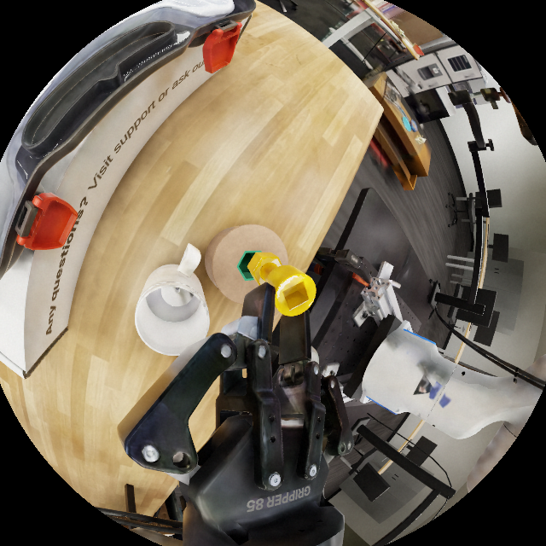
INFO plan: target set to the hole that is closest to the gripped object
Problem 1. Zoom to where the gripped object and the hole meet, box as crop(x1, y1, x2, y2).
crop(200, 190, 340, 330)
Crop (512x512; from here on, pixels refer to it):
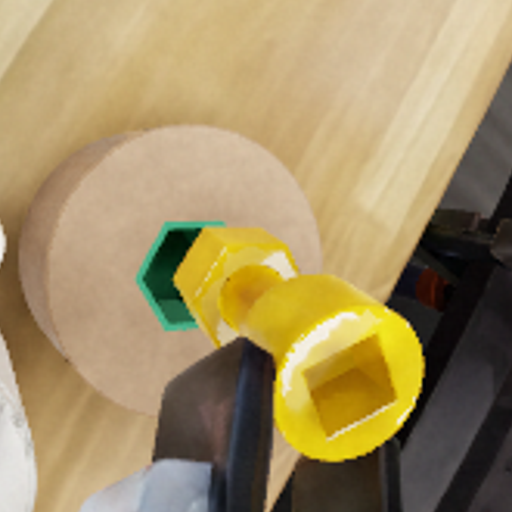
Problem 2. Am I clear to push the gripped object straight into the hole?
Not yet. Swing the gripped object's tail end 10 degrees up in the image and 2 degrees away from the camera, pivoting on its leading end. Shift the gripped object 2.8 mm down in the image and 2.1 mm away from the camera. Then slide it straight in.
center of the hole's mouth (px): (194, 275)
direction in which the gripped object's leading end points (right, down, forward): [-0.36, -0.31, 0.88]
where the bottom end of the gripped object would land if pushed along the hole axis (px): (191, 264)
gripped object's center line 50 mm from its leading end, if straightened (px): (337, 313)
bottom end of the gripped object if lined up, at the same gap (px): (232, 289)
